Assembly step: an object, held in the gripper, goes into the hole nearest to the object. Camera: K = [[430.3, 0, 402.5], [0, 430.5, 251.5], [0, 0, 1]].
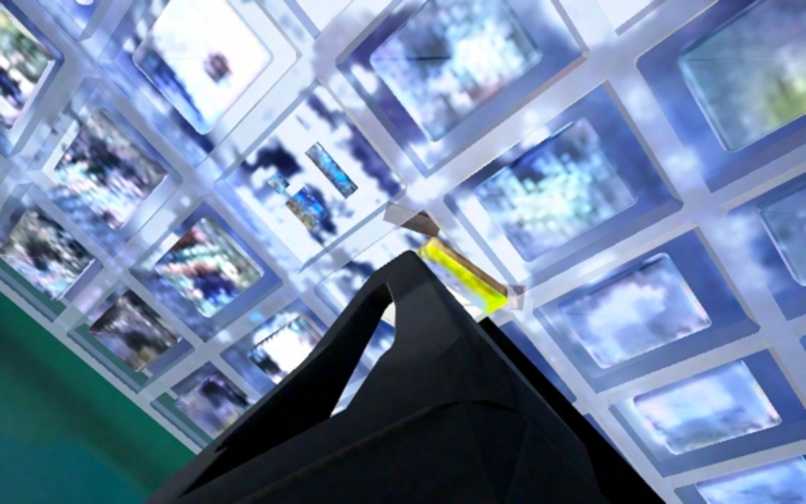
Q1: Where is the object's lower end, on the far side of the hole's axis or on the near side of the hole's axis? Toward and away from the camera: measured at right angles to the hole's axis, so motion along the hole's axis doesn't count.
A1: Near side

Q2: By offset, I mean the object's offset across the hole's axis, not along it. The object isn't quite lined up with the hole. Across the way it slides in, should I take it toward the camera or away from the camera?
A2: away

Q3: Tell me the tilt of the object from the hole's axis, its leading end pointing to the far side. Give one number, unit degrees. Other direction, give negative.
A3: -11

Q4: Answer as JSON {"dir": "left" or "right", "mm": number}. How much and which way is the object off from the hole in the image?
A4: {"dir": "right", "mm": 8.9}

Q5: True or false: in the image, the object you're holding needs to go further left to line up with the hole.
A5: True

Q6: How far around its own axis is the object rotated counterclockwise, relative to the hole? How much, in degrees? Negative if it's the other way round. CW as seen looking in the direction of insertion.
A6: 12

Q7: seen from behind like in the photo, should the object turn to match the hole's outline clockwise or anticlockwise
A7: clockwise
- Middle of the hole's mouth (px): x=401, y=296
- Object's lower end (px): x=434, y=292
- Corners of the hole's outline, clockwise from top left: x=310, y=288, x=423, y=208, x=501, y=304, x=384, y=366
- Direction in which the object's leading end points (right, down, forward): [0.20, -0.62, 0.76]
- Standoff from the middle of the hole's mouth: 5.3 mm
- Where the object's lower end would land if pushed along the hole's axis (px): x=437, y=283
